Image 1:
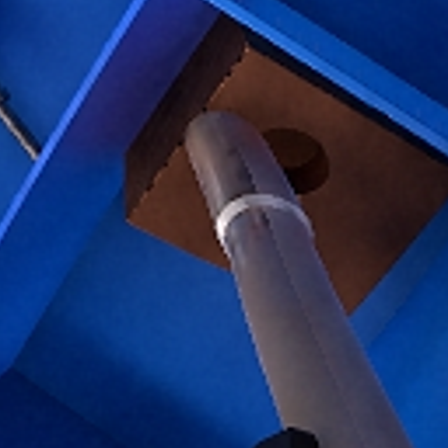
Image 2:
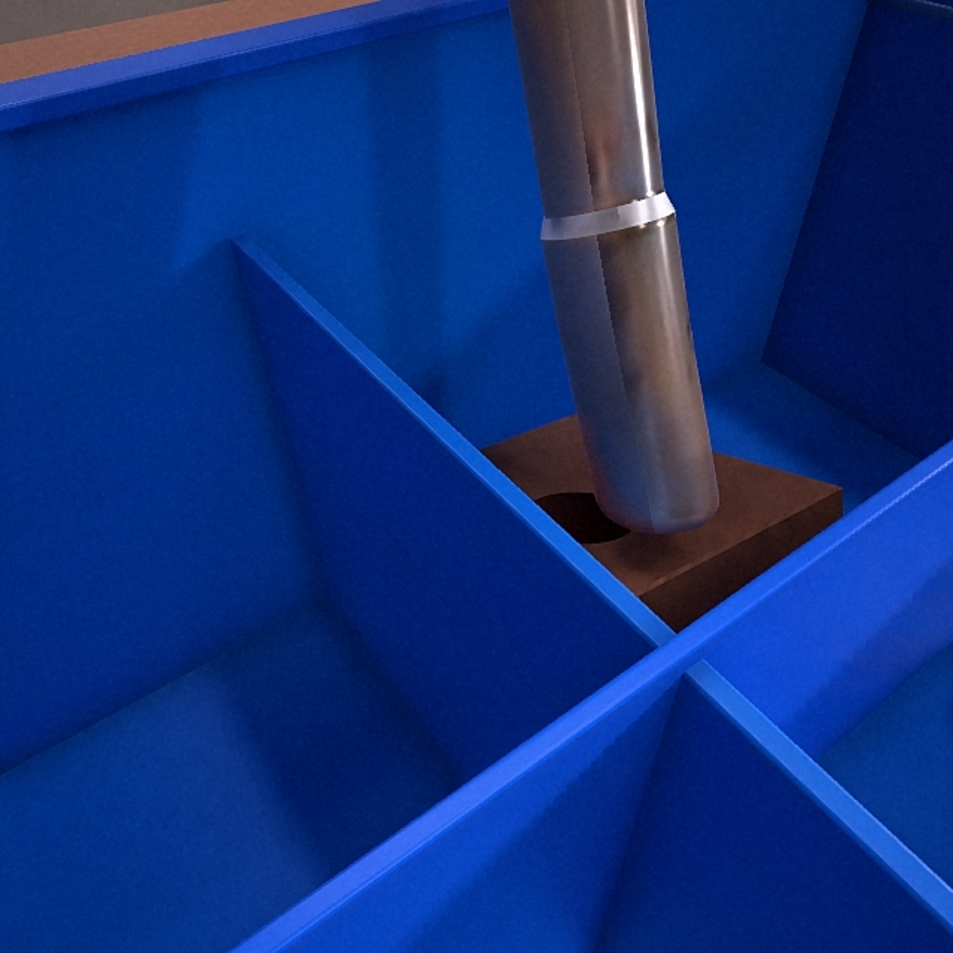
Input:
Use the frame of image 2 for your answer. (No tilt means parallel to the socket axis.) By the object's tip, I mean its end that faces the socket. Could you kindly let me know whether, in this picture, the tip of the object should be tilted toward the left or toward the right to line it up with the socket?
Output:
The tip should be tilted toward the left.

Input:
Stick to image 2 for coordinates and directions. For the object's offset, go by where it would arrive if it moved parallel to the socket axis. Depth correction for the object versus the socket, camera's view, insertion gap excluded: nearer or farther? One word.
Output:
farther

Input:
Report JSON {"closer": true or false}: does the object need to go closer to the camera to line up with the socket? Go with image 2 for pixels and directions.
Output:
{"closer": false}

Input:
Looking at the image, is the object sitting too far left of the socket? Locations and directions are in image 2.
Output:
No

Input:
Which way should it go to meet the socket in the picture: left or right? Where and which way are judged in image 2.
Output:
Left
